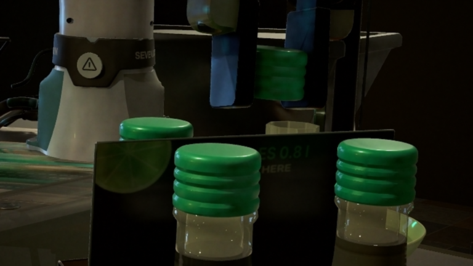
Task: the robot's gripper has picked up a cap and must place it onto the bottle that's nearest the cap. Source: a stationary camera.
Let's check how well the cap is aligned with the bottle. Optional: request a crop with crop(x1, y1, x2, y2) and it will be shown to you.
crop(180, 0, 390, 210)
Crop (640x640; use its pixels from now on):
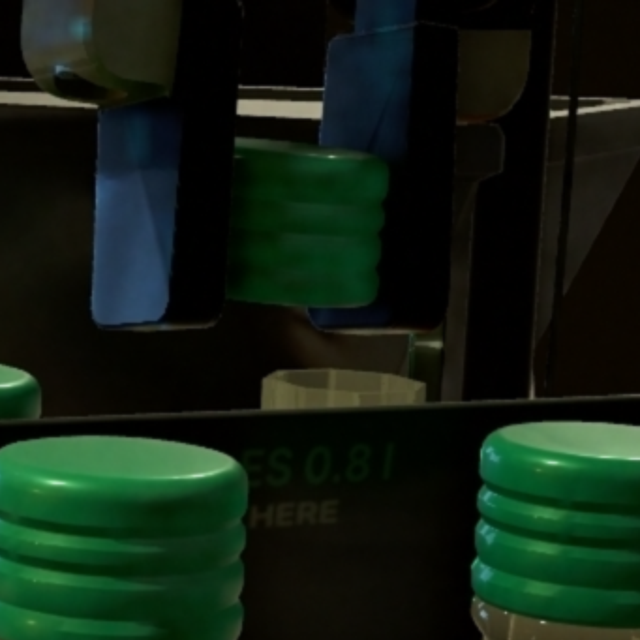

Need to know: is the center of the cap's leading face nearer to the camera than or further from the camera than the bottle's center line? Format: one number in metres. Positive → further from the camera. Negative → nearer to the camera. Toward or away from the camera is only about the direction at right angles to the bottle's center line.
-0.0089

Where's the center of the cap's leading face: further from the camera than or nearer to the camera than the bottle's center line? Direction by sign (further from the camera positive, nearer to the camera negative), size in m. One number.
-0.0089

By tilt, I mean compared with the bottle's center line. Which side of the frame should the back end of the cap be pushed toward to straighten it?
Left

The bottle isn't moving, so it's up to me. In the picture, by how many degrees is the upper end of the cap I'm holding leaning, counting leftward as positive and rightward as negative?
-3°
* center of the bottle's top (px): (344, 381)
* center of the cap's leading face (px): (269, 293)
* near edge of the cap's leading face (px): (267, 304)
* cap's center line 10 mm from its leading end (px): (277, 209)
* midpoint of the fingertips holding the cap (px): (265, 320)
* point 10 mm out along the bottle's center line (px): (349, 300)
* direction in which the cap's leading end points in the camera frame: [-0.10, 0.98, 0.15]
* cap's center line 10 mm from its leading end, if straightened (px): (273, 209)
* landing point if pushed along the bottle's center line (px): (264, 387)
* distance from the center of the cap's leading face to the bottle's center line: 0.0132 m
